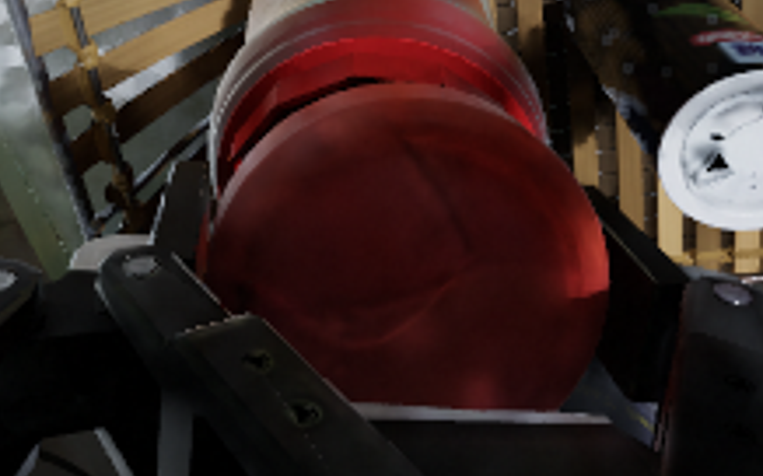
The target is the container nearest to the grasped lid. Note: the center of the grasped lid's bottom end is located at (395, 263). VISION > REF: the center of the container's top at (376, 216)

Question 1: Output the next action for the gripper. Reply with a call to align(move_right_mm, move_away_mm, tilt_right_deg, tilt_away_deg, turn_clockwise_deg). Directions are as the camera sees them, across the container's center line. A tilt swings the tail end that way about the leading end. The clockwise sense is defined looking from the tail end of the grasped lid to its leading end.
align(-2.9, -2.0, -8, 13, 0)

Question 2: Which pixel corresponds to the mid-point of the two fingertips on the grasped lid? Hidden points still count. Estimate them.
(374, 196)

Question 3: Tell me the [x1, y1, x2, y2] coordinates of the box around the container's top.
[223, 77, 537, 337]

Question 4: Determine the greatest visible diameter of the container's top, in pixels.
315 px

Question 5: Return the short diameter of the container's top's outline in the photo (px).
259 px

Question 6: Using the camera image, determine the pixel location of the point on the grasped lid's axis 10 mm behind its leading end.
(406, 290)

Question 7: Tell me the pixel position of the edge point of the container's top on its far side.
(383, 337)

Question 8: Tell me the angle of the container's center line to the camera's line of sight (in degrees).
36°

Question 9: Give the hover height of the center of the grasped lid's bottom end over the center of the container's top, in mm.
11.0 mm

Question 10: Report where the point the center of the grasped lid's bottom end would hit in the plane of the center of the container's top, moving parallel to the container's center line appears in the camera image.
(393, 225)

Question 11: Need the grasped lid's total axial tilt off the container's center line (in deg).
15°
